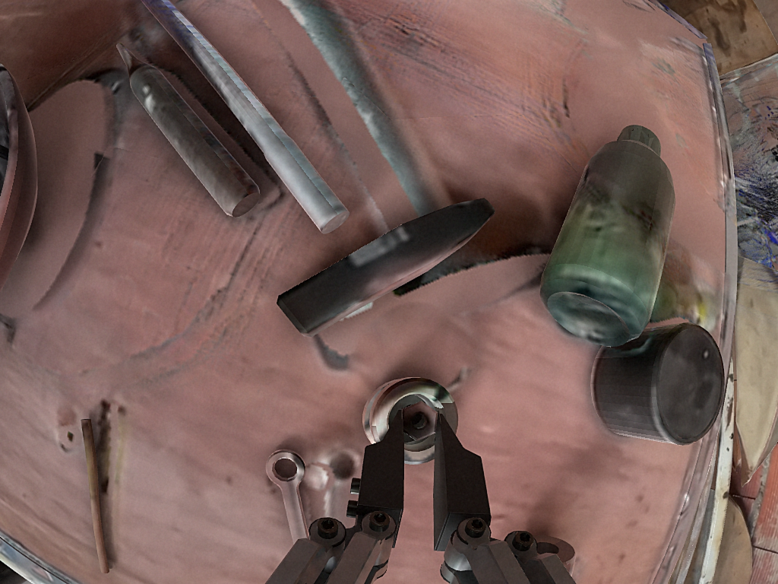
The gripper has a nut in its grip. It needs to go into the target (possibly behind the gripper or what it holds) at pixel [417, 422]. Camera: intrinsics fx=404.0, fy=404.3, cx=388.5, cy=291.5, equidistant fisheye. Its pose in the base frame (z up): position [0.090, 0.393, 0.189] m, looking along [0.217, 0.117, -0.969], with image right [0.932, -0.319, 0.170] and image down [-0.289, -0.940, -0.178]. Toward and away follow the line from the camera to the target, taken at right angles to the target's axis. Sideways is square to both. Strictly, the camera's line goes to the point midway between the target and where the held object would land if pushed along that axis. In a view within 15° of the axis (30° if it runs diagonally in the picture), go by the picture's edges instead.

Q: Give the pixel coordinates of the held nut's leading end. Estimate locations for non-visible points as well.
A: (417, 420)
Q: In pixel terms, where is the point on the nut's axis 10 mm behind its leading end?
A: (419, 421)
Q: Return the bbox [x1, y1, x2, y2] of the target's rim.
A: [387, 392, 445, 450]
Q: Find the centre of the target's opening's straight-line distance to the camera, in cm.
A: 17.3 cm
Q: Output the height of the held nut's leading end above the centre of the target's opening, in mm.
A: 4
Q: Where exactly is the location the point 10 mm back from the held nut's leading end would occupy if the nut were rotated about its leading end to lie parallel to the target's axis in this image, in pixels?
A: (423, 424)
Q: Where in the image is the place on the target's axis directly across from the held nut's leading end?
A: (419, 423)
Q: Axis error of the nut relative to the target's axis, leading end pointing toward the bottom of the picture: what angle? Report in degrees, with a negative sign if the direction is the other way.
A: 2.1
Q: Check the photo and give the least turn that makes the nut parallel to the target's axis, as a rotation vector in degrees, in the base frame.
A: [9, 5, 0]
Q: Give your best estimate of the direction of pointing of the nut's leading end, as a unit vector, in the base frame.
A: [0.09, -0.16, -0.98]
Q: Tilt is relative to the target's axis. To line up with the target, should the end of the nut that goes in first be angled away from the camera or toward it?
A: toward
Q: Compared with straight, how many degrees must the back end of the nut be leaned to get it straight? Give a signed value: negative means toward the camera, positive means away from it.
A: +10.7°
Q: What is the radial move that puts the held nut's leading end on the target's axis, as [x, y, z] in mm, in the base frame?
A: [0.7, -1.5, 0.0]
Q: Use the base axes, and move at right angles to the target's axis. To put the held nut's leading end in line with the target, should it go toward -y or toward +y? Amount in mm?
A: 1 mm -y
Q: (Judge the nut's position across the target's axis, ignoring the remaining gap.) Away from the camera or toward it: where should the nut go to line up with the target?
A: Away from it
